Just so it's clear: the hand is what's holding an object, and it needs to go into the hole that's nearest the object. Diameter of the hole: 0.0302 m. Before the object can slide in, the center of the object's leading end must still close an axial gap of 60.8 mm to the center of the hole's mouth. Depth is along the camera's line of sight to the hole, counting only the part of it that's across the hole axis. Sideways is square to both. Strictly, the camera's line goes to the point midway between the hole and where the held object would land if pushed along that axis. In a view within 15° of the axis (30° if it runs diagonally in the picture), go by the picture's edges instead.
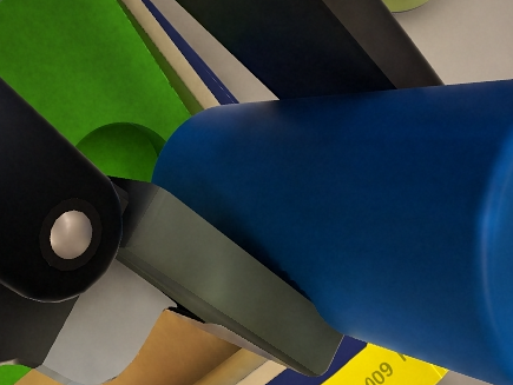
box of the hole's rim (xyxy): [61, 122, 180, 247]
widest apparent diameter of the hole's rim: 126 px
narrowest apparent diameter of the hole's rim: 118 px
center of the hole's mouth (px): (122, 185)

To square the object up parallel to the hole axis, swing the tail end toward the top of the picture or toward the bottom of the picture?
down

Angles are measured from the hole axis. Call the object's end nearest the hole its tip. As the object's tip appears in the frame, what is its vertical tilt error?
Tip tilted down
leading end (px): (228, 198)

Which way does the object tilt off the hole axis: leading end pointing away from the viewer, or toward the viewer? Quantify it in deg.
toward, 2°

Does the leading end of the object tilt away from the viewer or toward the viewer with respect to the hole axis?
toward
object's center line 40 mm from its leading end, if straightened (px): (396, 263)
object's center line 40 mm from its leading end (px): (426, 221)
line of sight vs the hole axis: 22°
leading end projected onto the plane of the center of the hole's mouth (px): (108, 151)

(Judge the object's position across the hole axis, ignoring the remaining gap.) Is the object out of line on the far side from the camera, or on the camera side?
On the camera side, 6.8 mm.
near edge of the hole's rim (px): (66, 161)
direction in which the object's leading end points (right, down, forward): [-0.44, -0.11, 0.89]
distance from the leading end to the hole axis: 9.1 mm
